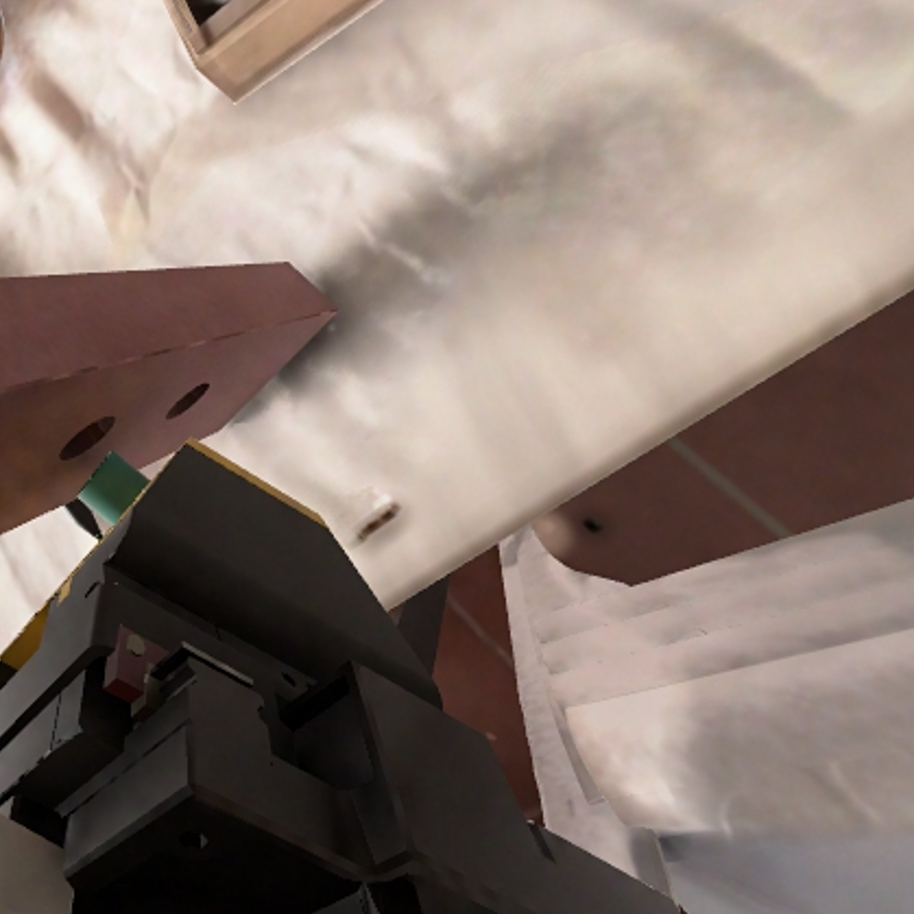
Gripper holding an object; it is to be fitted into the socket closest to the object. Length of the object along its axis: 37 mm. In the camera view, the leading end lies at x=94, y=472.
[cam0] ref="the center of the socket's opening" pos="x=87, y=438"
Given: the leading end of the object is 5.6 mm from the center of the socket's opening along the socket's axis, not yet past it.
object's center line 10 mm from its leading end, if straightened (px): x=117, y=503
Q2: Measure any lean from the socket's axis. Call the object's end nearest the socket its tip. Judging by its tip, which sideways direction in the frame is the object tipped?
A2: Left
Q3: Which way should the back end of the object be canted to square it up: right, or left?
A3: It should be canted left.
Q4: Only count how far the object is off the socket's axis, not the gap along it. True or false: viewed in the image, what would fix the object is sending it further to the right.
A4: True
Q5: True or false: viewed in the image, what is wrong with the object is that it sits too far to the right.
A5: False
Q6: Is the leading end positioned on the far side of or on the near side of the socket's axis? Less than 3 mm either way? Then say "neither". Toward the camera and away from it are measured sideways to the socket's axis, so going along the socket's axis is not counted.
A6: far side
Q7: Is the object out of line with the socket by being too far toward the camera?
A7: No
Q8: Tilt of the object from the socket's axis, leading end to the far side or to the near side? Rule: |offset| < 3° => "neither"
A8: near side
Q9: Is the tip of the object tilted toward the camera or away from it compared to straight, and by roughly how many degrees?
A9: Toward the camera, 14°
